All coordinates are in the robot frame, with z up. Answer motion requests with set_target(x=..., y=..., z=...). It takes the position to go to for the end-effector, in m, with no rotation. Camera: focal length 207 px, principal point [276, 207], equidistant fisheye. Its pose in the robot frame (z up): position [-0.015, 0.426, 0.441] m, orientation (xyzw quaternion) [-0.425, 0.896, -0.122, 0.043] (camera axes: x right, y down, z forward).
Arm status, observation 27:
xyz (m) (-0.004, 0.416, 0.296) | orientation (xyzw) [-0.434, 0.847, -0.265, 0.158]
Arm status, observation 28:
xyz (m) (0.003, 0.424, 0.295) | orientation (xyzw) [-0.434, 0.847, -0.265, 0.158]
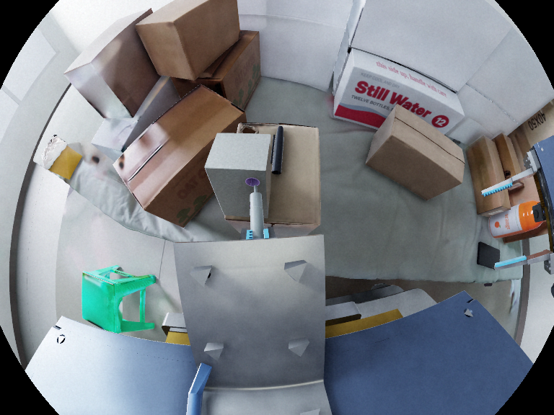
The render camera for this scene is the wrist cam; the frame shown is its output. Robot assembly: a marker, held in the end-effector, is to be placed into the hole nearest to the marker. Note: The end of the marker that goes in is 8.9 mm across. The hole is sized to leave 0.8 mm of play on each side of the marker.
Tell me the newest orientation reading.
[-0.434, 0.847, -0.265, 0.158]
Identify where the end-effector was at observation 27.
(-0.004, 0.416, 0.296)
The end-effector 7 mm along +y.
set_target(x=0.003, y=0.431, z=0.295)
